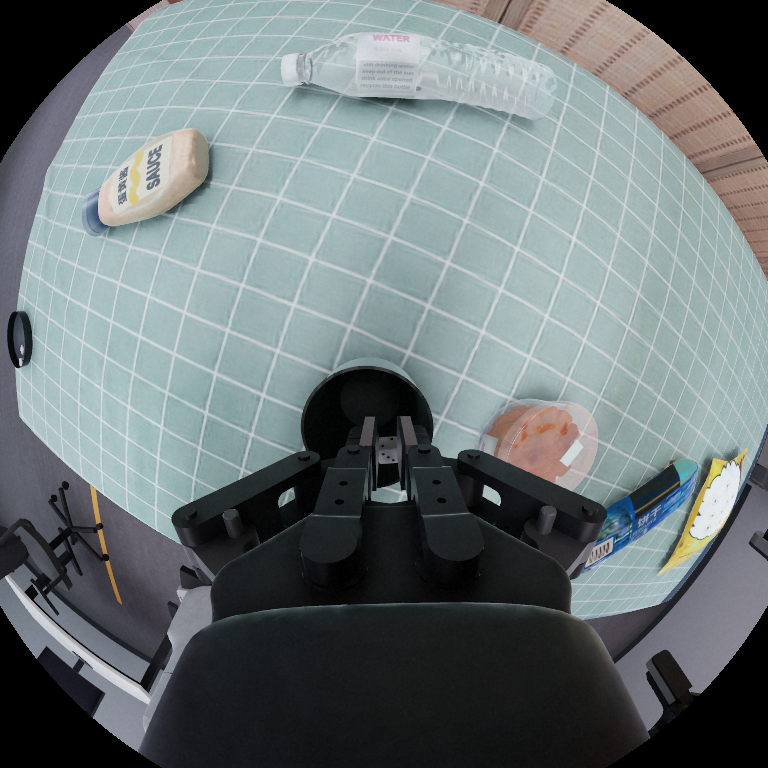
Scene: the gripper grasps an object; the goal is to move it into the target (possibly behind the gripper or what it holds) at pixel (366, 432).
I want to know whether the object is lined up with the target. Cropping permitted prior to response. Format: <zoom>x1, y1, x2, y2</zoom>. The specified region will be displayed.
<zoom>230, 270, 530, 570</zoom>
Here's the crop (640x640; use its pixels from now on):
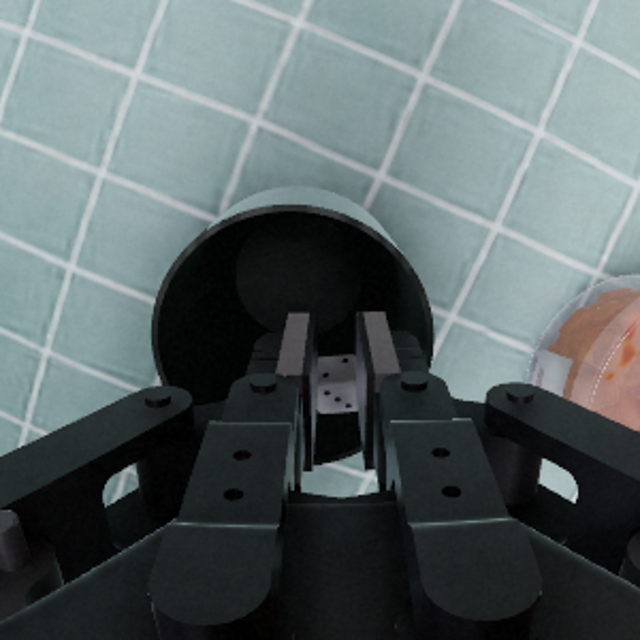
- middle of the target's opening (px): [291, 346]

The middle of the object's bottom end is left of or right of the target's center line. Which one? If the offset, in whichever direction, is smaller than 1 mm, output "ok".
right
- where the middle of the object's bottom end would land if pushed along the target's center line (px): [336, 362]
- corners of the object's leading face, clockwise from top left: [313, 354], [357, 351], [359, 383], [317, 386]
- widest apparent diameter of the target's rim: 270 px
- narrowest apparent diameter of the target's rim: 248 px
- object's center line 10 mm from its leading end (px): [337, 395]
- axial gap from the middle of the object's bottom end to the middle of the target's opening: 5 mm

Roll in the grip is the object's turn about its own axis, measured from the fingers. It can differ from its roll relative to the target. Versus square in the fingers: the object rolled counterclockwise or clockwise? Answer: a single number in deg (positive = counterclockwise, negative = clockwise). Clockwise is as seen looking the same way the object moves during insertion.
4
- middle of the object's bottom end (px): [336, 369]
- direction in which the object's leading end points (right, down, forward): [-0.01, -0.51, 0.86]
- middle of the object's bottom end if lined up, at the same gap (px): [291, 353]
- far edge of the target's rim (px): [292, 462]

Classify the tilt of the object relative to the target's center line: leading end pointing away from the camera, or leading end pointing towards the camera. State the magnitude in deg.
towards, 17°

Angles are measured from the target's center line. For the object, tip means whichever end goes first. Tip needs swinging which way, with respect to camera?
Away from the camera.

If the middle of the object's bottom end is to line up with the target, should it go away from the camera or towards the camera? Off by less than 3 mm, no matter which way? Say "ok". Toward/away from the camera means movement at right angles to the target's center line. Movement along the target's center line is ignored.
towards

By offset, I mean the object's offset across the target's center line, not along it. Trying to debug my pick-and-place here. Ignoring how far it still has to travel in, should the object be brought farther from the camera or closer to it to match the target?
Closer
